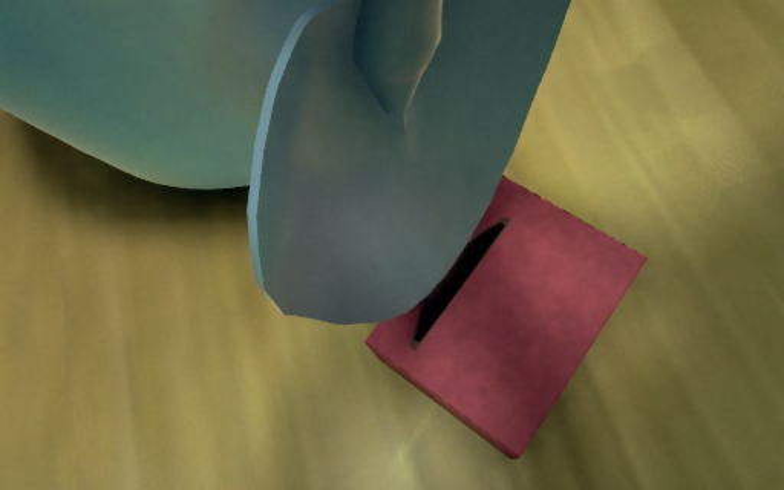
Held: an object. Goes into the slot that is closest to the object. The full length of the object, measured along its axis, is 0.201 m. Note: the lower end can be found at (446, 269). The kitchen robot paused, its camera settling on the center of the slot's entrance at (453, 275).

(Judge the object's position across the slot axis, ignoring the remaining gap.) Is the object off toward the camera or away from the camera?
toward the camera
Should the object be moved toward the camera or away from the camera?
away from the camera
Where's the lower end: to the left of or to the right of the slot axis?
left
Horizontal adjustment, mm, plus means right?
1.7 mm
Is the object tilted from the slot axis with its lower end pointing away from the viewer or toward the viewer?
toward
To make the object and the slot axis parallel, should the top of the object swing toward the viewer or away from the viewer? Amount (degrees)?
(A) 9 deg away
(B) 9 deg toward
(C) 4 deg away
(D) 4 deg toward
D
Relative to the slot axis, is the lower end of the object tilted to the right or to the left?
right
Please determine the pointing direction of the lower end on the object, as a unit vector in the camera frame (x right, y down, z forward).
[0.18, 0.42, 0.89]
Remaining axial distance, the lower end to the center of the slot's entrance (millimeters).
10.0 mm
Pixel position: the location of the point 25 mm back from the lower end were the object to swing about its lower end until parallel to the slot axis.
(442, 230)
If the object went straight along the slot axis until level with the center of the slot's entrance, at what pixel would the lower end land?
(447, 281)
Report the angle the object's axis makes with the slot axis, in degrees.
5
